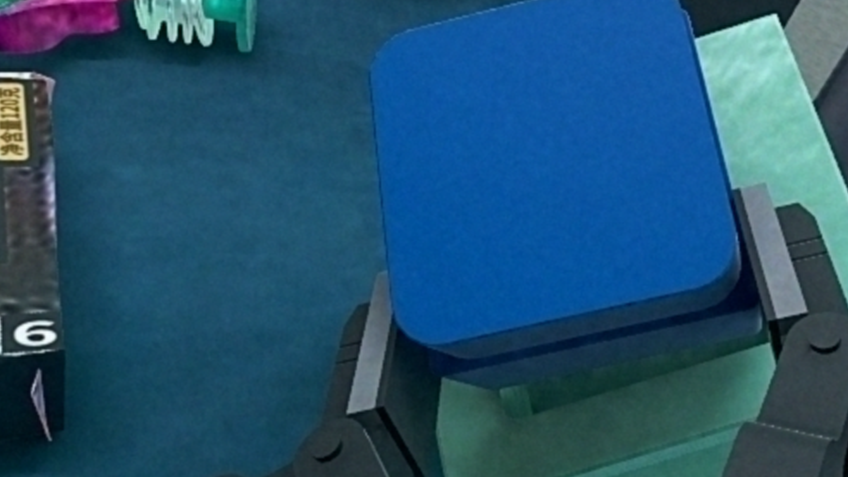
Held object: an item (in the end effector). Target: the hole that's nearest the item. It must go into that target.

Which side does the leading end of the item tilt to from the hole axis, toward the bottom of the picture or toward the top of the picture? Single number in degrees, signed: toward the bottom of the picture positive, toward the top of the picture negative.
-1
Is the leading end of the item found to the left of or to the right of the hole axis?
Left
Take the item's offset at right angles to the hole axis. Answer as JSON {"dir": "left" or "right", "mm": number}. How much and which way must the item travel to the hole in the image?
{"dir": "right", "mm": 1.3}
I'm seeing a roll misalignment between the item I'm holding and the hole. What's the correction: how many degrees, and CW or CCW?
5° CCW
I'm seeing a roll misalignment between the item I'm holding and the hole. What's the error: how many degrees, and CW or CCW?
5° CW
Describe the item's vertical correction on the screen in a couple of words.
Move it down
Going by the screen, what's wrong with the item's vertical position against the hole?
It's high
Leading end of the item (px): (596, 225)
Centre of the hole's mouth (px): (606, 244)
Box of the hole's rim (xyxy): [449, 84, 783, 422]
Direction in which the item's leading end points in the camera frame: [0.17, 0.36, 0.92]
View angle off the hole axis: 16 degrees
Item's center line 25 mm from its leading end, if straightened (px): (578, 196)
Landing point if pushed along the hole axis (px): (600, 232)
